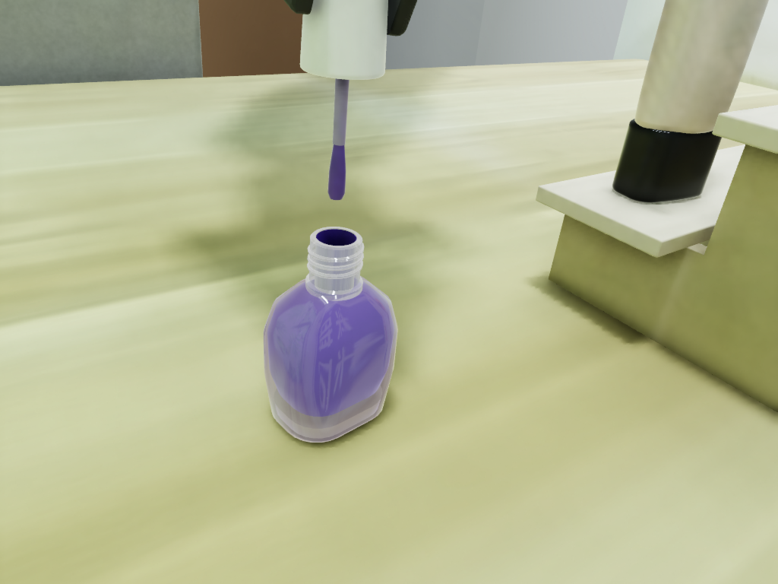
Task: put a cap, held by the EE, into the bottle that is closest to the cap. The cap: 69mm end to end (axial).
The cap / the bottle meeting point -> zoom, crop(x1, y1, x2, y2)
crop(220, 60, 430, 270)
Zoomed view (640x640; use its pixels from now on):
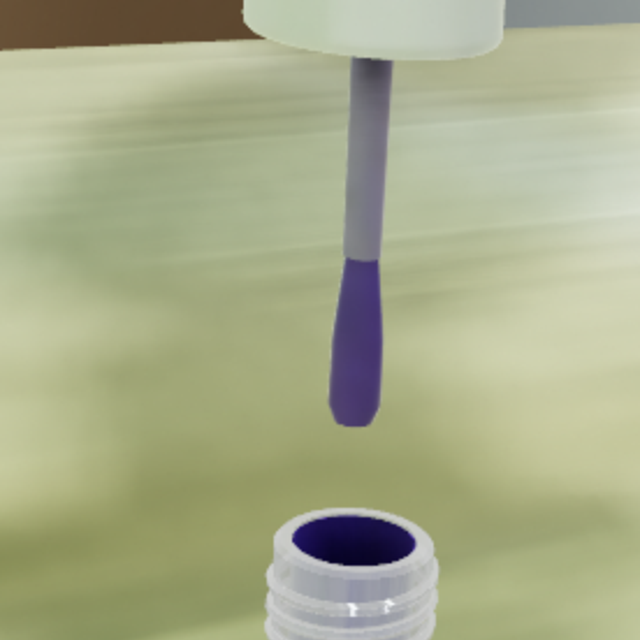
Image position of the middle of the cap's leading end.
[353, 421]
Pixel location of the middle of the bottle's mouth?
[354, 539]
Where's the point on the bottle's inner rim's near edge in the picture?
[353, 565]
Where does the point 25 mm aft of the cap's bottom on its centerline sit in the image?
[371, 73]
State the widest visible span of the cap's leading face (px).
53 px
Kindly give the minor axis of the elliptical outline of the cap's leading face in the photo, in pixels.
19 px
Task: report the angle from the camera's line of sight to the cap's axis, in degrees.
69 deg
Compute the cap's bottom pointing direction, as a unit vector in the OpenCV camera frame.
[-0.09, 0.87, 0.49]
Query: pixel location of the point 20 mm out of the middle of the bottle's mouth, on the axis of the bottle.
[367, 278]
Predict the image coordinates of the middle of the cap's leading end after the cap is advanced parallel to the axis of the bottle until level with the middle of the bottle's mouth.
[348, 522]
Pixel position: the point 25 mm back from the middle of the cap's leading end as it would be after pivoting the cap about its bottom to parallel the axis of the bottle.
[369, 73]
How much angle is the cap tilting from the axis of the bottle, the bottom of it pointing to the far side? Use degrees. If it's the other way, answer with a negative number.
0
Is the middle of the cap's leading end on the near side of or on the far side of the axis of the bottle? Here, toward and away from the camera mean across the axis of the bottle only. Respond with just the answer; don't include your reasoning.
far side
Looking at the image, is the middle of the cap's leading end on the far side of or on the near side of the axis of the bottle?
far side
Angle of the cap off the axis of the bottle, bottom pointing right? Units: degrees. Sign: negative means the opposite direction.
0
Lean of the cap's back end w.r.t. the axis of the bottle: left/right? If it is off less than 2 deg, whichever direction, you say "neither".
neither
